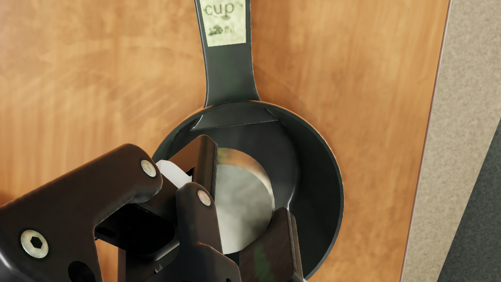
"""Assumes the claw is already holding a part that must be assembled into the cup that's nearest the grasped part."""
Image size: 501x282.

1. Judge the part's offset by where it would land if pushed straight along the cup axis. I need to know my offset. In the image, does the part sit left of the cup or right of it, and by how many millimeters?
Left of it, 7.8 mm
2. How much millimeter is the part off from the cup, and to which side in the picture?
7.8 mm to the left
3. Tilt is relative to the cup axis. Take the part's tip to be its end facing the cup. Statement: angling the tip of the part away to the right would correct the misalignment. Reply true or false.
false
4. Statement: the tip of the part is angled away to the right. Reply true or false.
true
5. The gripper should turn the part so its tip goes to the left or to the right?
So the tip goes to the left.
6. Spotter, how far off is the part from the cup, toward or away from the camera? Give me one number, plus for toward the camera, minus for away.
+17.7 mm
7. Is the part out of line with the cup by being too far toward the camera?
Yes
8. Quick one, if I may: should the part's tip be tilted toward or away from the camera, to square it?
Away
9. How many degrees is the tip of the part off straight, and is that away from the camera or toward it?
6°, toward the camera
